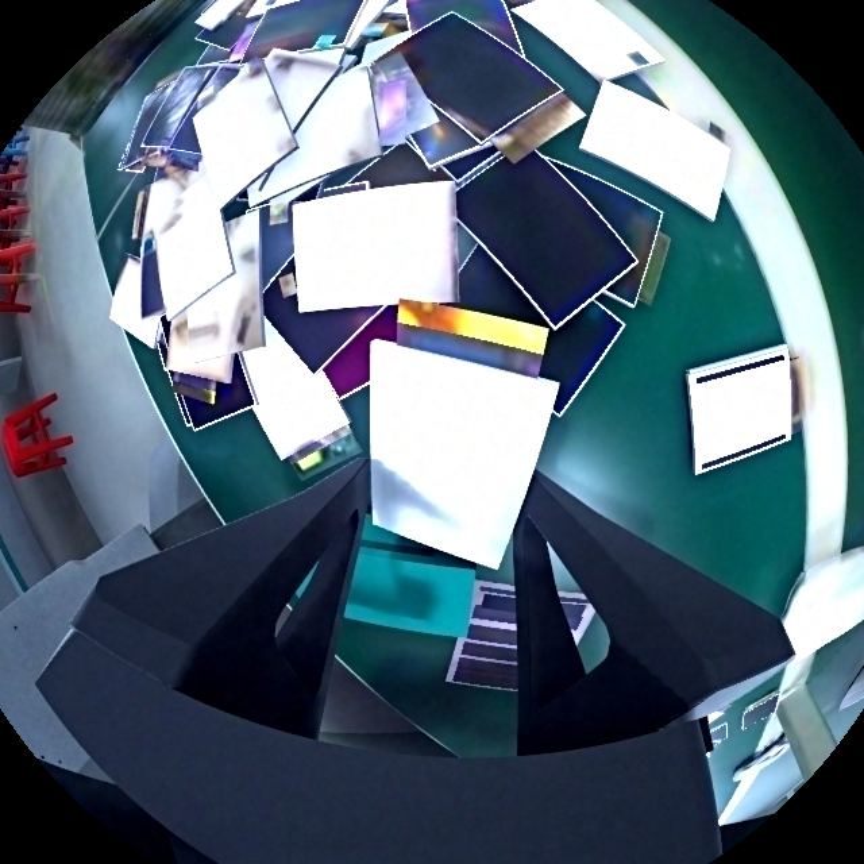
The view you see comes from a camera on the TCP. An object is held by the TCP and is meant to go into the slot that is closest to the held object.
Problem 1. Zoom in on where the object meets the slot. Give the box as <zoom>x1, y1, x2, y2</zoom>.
<zoom>270, 170, 700, 600</zoom>
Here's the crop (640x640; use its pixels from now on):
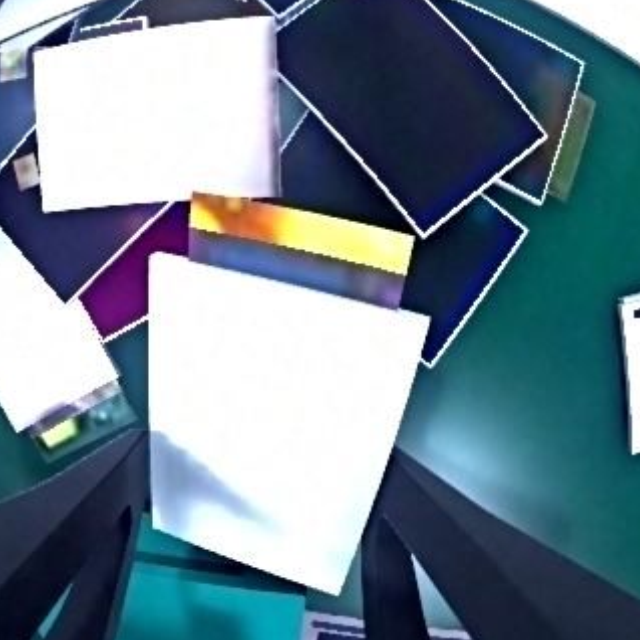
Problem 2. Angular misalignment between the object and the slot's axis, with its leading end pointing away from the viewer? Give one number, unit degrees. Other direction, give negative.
1
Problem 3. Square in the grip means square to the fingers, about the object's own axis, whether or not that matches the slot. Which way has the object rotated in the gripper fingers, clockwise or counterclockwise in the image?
Clockwise
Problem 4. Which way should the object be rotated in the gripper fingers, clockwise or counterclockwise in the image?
Counterclockwise
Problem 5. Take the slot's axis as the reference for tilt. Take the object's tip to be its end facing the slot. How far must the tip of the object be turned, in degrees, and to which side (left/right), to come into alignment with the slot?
7 degrees, right
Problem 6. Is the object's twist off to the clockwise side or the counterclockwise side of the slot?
clockwise
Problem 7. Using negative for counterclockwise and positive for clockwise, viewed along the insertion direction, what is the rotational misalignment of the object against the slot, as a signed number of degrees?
+12°
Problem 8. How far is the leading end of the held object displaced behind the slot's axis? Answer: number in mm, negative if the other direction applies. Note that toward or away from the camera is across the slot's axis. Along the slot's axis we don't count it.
-11.7
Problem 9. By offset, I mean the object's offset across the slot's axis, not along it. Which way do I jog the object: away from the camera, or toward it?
away
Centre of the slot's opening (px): (155, 558)
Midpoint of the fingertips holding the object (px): (258, 462)
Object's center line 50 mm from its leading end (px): (274, 360)
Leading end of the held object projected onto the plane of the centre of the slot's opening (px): (245, 586)
